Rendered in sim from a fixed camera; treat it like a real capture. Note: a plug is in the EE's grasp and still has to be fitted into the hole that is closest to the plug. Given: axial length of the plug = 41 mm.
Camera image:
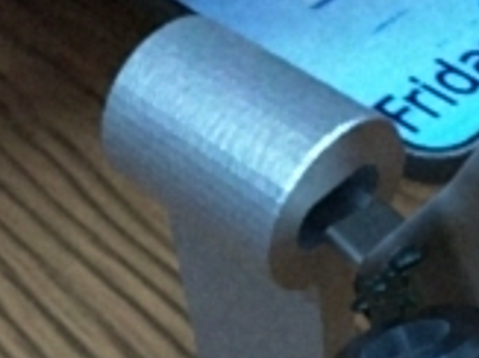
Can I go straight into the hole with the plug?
Not yet. Tilt the plug's tail end 8 degrees toward the top of the picture and 7 degrees away from the viewer, pivoting on its leading end. Then guide it straight in.
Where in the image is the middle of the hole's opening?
[338, 207]
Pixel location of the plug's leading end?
[353, 220]
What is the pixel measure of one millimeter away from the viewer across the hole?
4.4
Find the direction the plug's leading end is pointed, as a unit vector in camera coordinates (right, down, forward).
[-0.47, -0.62, 0.63]
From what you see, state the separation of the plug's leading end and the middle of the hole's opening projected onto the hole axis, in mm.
2.6 mm
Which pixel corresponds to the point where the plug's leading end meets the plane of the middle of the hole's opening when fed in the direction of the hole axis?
[336, 208]
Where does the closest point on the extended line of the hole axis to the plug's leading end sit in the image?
[356, 218]
